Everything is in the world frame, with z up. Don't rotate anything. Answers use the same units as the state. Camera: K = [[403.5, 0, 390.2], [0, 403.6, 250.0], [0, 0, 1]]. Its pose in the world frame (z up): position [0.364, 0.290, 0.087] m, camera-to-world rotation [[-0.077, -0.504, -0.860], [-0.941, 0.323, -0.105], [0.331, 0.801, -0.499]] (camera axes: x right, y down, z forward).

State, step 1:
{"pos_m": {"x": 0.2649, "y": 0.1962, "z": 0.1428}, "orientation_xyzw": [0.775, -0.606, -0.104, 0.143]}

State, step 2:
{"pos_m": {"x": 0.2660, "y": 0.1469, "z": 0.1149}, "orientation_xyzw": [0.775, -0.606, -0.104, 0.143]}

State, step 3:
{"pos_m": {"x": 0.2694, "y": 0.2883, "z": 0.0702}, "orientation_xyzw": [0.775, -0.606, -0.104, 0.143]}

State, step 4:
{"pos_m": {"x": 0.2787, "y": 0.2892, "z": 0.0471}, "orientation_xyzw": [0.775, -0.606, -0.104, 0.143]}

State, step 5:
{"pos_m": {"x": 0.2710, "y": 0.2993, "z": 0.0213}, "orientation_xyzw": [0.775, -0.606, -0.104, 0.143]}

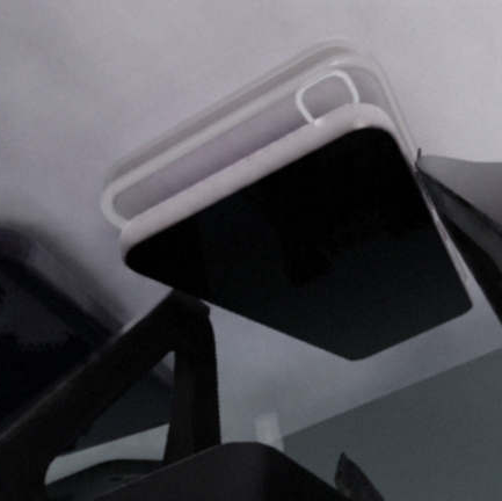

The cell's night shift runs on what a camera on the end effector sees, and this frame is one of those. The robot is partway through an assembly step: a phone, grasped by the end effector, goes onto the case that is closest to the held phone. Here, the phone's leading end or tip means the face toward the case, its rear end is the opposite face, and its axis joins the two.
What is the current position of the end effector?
{"x": 0.2710, "y": 0.2993, "z": 0.0213}
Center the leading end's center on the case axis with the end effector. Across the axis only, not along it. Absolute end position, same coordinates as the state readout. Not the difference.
{"x": 0.2749, "y": 0.2983, "z": 0.0213}
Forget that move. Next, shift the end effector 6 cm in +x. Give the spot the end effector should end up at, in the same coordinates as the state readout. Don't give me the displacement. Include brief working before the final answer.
Now at {"x": 0.2710, "y": 0.2993, "z": 0.0213}
Move by {"x": 0.0600, "y": 0.0000, "z": 0.0000}
x: 0.2710 + 0.0600 = 0.3310
y: 0.2993 + 0.0000 = 0.2993
z: 0.0213 + 0.0000 = 0.0213
Answer: {"x": 0.3310, "y": 0.2993, "z": 0.0213}
